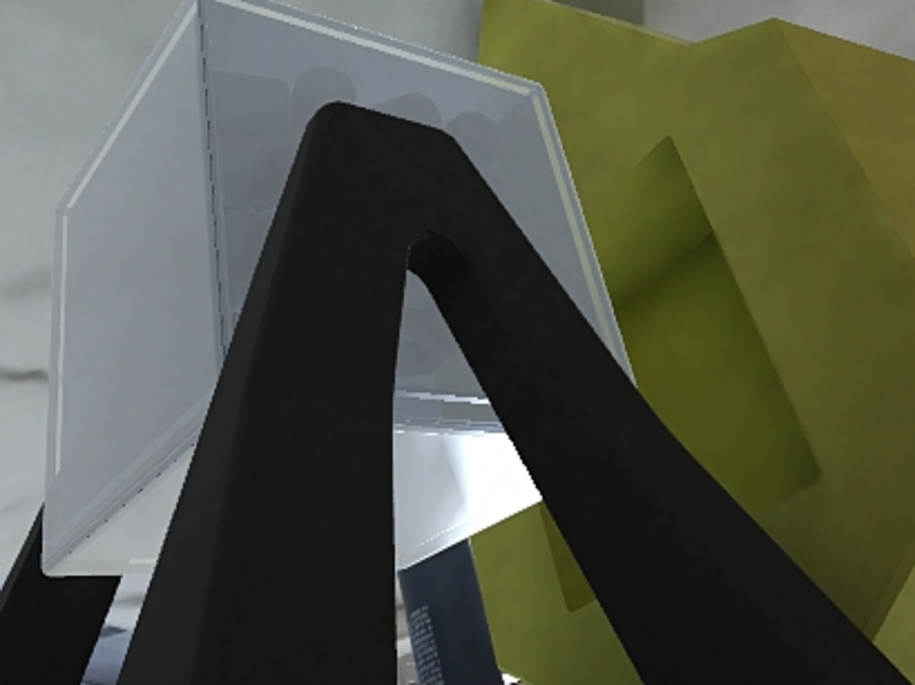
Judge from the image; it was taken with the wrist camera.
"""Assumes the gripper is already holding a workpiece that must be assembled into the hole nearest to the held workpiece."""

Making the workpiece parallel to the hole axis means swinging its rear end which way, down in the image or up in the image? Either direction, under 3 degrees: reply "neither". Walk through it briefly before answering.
Leading end at (474, 331)
30 mm back along its center line: (243, 300)
If it were straight, that would be at (232, 308)
The difference has a component of 8.6 px up in the image
At about 9.78 px/mm, that's 8.6 / 9.78 = 0.9 mm
Its rear end leans asin(0.9 / 30) = 2° that way, so its leading end points down in the image
Answer: neither

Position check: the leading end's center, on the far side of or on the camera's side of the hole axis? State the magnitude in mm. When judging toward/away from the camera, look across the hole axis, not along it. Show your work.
Leading end at (474, 331), hole at (618, 376)
Gap along the axis ≈ 22.0 mm
Pushed straight in, it lands at (619, 344)
Its miss has a component of 0.3 px away from the camera
Scale that way ≈ 5.29 px/mm
Offset = 0.3 / 5.29 = 0.1 mm
Answer: Far side, 0.1 mm

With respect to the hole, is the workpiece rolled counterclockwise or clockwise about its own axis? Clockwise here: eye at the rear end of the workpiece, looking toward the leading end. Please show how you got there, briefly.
Across its leading end, its midline runs from (440, 179) to (515, 516)
Matched to the hole, that would run from (434, 185) to (523, 512)
So it's rolled about 4° clockwise
Answer: Clockwise

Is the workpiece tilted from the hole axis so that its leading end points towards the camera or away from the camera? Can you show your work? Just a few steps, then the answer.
Leading end at (474, 331)
30 mm back along its center line: (243, 300)
If it were straight, that would be at (232, 308)
The difference has a component of 8.7 px towards the camera
At about 3.23 px/mm, that's 8.7 / 3.23 = 2.7 mm
Its rear end leans asin(2.7 / 30) = 5° that way, so its leading end points away from the camera
Answer: Away

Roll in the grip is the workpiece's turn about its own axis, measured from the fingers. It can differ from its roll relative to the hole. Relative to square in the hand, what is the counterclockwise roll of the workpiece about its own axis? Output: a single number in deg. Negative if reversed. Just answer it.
1

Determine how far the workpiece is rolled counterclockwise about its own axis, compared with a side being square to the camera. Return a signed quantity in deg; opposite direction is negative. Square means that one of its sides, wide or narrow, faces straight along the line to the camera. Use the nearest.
30

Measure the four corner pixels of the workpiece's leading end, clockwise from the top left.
(355, 259), (546, 81), (660, 444), (404, 571)

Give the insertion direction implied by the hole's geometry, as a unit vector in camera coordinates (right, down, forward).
[0.88, 0.15, 0.44]

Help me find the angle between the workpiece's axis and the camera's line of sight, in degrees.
52 degrees

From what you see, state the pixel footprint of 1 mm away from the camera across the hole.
5.3

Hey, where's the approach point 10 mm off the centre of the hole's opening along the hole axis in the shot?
(554, 371)

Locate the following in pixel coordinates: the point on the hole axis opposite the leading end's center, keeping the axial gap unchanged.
(472, 365)

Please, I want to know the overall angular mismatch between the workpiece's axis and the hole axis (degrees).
5 degrees
